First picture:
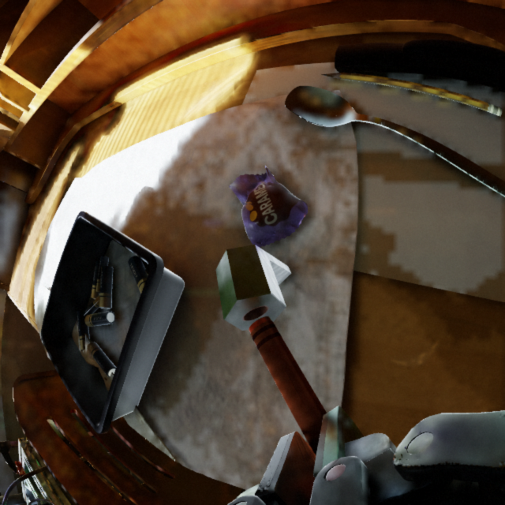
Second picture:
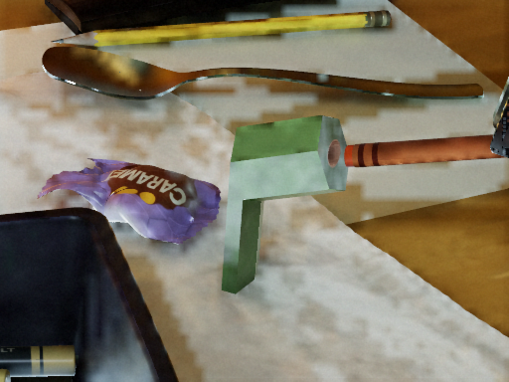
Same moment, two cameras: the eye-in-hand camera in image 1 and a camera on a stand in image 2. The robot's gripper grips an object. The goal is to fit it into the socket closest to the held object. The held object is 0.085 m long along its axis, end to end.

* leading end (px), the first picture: (258, 322)
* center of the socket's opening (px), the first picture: (255, 313)
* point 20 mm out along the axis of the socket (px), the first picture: (265, 350)
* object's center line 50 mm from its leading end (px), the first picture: (311, 418)
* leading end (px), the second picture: (346, 156)
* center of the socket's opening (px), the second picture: (334, 153)
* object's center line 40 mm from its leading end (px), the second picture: (459, 148)
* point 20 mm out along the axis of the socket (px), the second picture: (386, 146)
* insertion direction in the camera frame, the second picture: [-0.89, 0.11, 0.43]
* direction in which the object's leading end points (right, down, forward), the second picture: [-0.97, 0.06, 0.24]
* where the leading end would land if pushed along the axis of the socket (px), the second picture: (335, 157)
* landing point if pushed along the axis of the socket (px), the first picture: (256, 315)
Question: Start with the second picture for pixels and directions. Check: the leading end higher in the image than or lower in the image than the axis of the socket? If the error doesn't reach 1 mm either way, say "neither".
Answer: lower
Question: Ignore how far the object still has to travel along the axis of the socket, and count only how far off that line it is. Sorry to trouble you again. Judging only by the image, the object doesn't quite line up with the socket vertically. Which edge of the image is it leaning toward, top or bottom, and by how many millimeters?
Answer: Bottom, 1.6 mm
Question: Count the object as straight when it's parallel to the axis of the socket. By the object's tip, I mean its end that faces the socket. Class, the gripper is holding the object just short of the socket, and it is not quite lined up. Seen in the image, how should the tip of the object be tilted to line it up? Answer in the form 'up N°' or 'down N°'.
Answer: down 3°
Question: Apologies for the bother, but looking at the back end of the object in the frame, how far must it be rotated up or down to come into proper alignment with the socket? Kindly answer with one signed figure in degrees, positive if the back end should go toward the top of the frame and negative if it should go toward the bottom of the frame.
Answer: +3°
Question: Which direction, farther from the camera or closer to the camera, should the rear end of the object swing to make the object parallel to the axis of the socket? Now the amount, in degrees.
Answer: closer, 12 deg
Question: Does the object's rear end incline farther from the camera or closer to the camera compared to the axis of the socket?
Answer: farther
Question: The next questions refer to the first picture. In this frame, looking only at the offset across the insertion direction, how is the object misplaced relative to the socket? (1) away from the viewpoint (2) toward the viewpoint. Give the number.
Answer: 1
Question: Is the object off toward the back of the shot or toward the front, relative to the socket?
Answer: Toward the back
